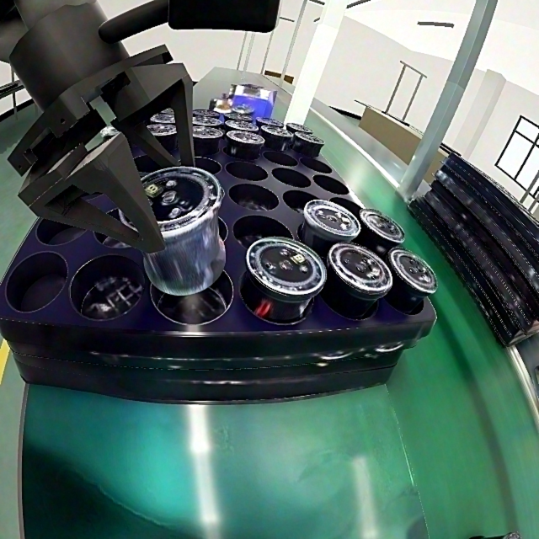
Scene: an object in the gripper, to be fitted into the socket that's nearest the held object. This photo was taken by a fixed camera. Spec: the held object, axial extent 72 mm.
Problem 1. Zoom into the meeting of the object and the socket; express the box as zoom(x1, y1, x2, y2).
zoom(50, 130, 310, 390)
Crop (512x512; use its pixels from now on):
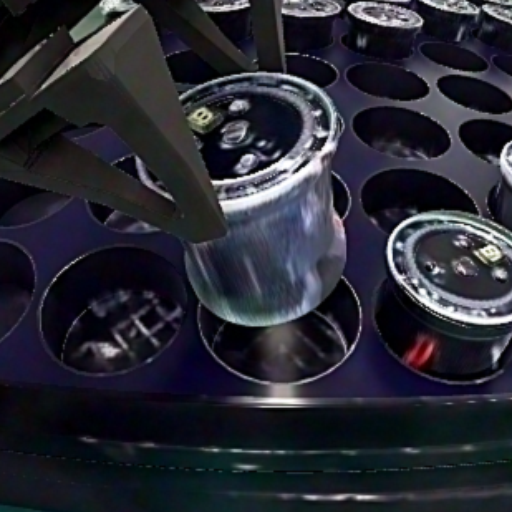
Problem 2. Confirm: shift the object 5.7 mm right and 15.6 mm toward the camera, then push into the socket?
Not yet. Tilt the object's tail end 10.5° right and 6.7° away from the camera, pivoting on its lower end. Then make that move, and push it straight in.
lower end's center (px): [267, 258]
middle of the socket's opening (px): [279, 311]
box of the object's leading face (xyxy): [192, 200, 346, 327]
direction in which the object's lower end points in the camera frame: [-0.08, 0.59, 0.81]
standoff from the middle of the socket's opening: 17.8 mm
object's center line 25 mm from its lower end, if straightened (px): [268, 214]
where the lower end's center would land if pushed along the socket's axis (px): [267, 285]
